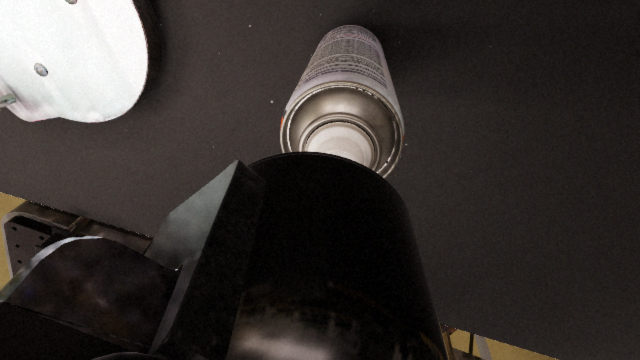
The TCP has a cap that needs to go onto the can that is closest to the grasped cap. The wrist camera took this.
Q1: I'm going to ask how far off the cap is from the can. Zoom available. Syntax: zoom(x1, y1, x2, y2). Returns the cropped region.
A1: zoom(180, 30, 510, 360)
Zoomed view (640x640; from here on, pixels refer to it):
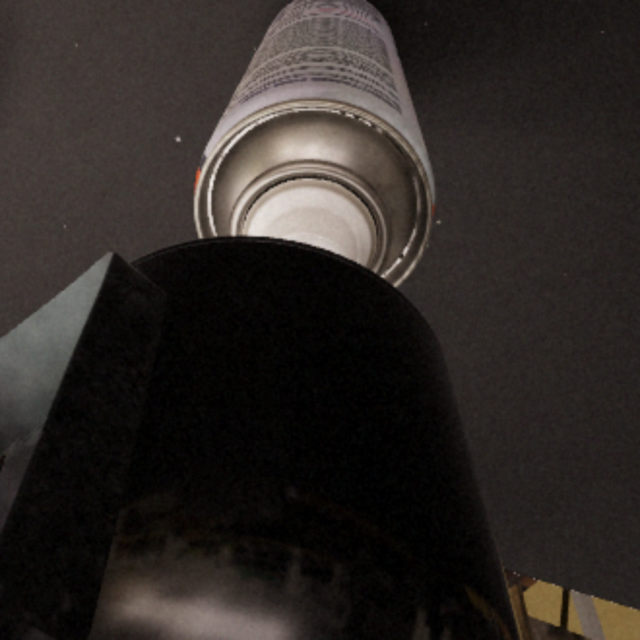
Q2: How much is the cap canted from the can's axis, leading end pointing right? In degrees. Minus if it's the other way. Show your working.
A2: Leading end at (250, 410)
30 mm back along its center line: (228, 629)
If it were straight, that would be at (210, 629)
The difference has a component of 18.0 px right
At about 10.54 px/mm, that's 18.0 / 10.54 = 1.7 mm
Its rear end leans asin(1.7 / 30) = 3° that way, so its leading end points left
Final answer: -3
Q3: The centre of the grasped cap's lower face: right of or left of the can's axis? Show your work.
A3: Leading end at (250, 410), can at (305, 277)
Gap along the axis ≈ 35.3 mm
Pushed straight on, it lands at (275, 274)
Its miss has a component of 30.5 px left
Scale that way ≈ 5.54 px/mm
Offset = 30.5 / 5.54 = 5.5 mm
Final answer: left
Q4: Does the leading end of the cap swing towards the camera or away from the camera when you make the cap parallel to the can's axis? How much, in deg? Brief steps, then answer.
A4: Leading end at (250, 410)
30 mm back along its center line: (228, 629)
If it were straight, that would be at (210, 629)
The difference has a component of 2.2 px towards the camera
At about 5.72 px/mm, that's 2.2 / 5.72 = 0.4 mm
Its rear end leans asin(0.4 / 30) = 1° that way, so its leading end points away from the camera
Final answer: towards, 1°
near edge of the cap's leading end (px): (270, 235)
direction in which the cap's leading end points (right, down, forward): [0.04, -0.54, 0.84]
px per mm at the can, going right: 5.5
